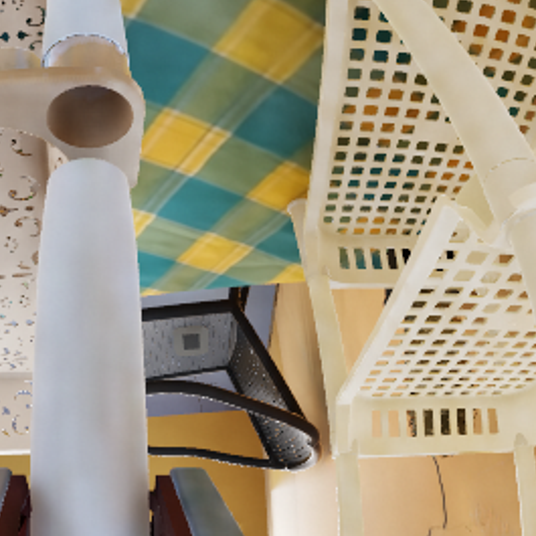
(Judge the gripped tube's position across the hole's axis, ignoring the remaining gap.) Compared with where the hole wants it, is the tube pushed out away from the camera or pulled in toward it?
Pushed out
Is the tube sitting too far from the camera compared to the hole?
Yes
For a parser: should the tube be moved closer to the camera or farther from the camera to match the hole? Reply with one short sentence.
It should be moved closer to the camera.
